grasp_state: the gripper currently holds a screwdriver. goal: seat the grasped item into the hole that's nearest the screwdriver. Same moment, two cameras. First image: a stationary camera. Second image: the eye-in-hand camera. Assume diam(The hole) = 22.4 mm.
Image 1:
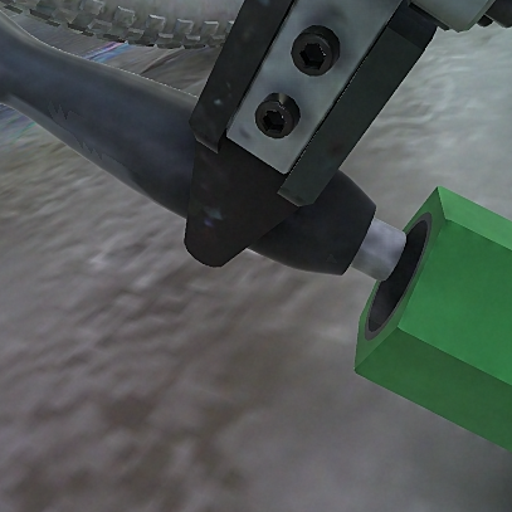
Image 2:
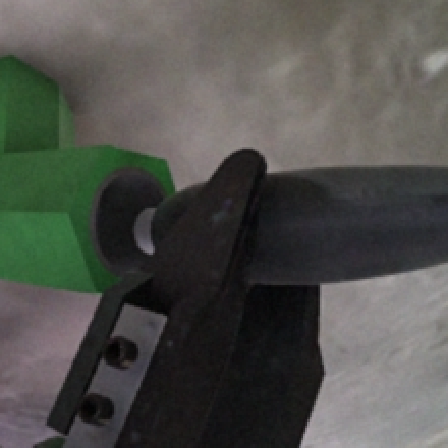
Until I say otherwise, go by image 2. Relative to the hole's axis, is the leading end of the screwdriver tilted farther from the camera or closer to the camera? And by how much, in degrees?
0 deg

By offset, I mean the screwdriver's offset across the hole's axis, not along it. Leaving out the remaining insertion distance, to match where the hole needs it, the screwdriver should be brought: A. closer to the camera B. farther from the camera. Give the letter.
A

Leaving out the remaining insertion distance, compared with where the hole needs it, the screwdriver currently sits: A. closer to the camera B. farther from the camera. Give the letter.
B

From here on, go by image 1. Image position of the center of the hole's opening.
[396, 275]

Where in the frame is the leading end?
[394, 258]

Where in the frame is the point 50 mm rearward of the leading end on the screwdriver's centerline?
[157, 140]

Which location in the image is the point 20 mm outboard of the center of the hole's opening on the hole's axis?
[298, 226]

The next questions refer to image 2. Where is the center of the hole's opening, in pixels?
[133, 223]

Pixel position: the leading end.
[148, 230]

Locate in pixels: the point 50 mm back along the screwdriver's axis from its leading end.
[354, 223]

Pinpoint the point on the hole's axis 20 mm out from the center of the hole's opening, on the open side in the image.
[204, 222]

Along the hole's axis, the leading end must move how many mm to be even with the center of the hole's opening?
1.2 mm

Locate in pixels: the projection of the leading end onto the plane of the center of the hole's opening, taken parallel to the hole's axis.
[145, 230]

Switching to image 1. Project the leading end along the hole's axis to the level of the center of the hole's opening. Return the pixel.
[400, 260]

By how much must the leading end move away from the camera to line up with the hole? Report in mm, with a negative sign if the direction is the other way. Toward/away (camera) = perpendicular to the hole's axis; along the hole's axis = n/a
-3.0

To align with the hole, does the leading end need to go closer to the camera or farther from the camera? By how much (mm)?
closer, 3.0 mm
